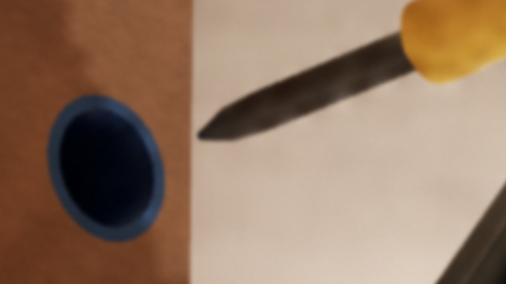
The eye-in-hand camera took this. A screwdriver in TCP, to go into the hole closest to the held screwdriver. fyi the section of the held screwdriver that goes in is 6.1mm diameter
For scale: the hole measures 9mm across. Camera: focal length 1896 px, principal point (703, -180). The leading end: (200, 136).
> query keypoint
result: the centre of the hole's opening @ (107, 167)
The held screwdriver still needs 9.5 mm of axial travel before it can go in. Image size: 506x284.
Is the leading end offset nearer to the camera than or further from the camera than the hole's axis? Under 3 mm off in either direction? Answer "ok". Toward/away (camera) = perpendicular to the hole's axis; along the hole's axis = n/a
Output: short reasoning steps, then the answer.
Leading end at (200, 136), hole at (107, 167)
Gap along the axis ≈ 9.5 mm
Pushed straight in, it lands at (106, 175)
Its miss has a component of 4.5 px nearer to the camera
Scale that way ≈ 10.13 px/mm
Offset = 4.5 / 10.13 = 0.4 mm
Answer: ok
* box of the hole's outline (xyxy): [59, 108, 154, 227]
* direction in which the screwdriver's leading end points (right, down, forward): [-0.83, 0.37, 0.41]
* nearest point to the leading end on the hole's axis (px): (202, 128)
